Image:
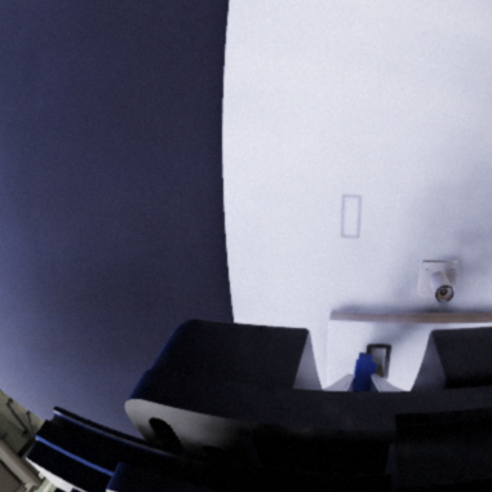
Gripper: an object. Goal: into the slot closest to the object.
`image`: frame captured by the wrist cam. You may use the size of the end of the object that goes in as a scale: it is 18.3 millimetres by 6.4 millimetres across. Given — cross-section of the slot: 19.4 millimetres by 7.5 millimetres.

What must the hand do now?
Tilt the object's back end 8° further from the camera, pivoting on its leading end. Roll it 8° anticlockwise, as seen from its back end. Move the object 8 mm to the right. Then slide it straight in.
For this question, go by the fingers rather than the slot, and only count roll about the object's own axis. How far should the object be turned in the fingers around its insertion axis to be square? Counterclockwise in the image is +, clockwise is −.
10°
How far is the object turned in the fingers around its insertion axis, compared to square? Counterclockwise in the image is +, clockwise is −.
-10°
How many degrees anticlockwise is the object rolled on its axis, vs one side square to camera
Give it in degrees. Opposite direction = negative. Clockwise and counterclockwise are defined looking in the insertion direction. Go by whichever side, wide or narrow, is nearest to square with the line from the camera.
-10
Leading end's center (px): [362, 368]
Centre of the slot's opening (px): [377, 363]
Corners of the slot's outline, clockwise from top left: [371, 347], [386, 348], [383, 377], [368, 376]
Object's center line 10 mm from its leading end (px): [361, 379]
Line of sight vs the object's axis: 33°
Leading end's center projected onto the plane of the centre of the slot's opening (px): [362, 362]
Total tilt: 8°
